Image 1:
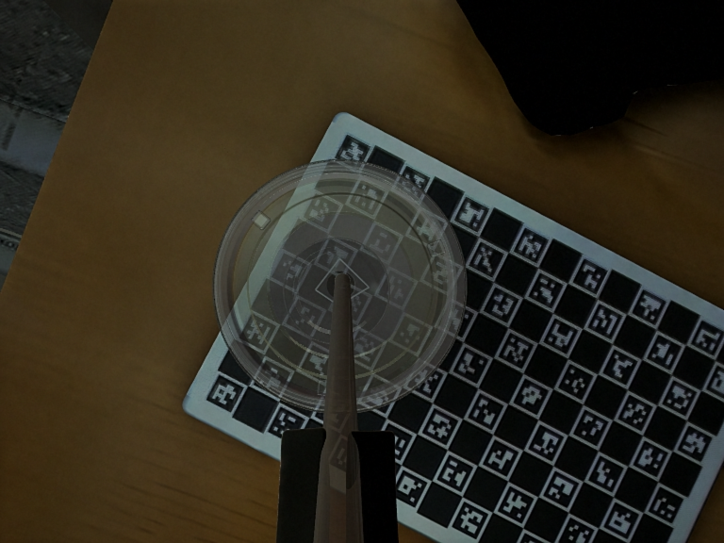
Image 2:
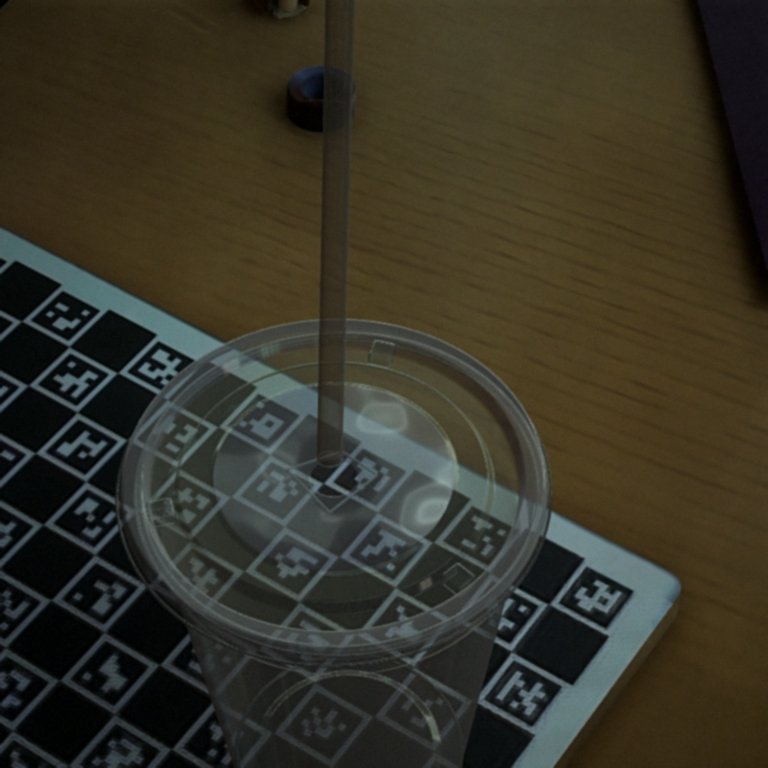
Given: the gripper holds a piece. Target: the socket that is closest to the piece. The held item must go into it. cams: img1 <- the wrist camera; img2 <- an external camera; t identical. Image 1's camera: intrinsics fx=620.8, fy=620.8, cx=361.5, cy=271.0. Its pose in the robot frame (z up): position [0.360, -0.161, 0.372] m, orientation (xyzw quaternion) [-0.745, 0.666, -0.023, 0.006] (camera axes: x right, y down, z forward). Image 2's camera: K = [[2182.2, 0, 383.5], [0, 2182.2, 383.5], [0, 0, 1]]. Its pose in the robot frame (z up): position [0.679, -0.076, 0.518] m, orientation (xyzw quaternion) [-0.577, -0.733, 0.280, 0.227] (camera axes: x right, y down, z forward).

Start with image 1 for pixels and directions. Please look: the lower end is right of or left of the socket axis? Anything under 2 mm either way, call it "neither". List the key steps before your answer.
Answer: Lower end at (342, 280), socket at (343, 282)
Gap along the axis ≈ 7.5 mm
Pushed straight in, it lands at (342, 281)
Its miss has a component of 0.7 px left
Scale that way ≈ 2.54 px/mm
Offset = 0.7 / 2.54 = 0.3 mm
Answer: neither
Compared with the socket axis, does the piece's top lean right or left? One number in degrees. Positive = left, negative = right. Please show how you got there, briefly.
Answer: Lower end at (342, 280)
50 mm back along its center line: (342, 310)
If it were straight, that would be at (341, 276)
The difference has a component of 0.4 px right
At about 3.31 px/mm, that's 0.4 / 3.31 = 0.1 mm
Its top leans asin(0.1 / 50) = 0° that way
Answer: 0
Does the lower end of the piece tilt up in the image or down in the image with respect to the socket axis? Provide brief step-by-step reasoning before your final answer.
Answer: Lower end at (342, 280)
50 mm back along its center line: (342, 310)
If it were straight, that would be at (341, 276)
The difference has a component of 34.1 px down in the image
At about 3.31 px/mm, that's 34.1 / 3.31 = 10.3 mm
Its top leans asin(10.3 / 50) = 12° that way, so its lower end points up in the image
Answer: up
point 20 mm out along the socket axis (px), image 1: (343, 281)
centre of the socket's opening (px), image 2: (329, 479)
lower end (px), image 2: (329, 459)
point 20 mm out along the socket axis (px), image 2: (328, 422)
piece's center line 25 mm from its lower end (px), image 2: (331, 371)
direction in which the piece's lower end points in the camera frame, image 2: [-0.03, 0.81, 0.59]
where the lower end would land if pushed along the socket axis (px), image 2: (329, 480)
